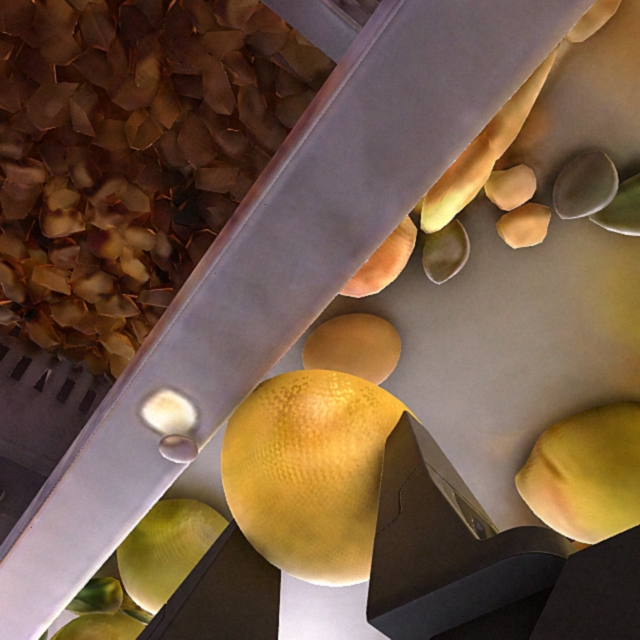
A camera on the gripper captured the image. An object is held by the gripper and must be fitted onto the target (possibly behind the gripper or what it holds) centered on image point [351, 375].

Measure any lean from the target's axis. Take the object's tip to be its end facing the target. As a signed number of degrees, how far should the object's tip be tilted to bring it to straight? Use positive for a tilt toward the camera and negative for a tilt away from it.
+6°
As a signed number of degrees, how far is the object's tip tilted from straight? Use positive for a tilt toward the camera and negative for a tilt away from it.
-6°
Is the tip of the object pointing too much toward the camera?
No
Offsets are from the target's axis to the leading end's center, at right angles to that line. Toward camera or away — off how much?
4 mm away from the camera.
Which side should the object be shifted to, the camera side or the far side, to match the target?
The camera side, 4 mm.
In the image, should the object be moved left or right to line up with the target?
Right
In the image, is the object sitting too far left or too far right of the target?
Left
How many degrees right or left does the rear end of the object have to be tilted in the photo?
5° right.
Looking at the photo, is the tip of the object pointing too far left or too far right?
It's pointing too far right.
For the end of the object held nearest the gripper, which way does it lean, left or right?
left
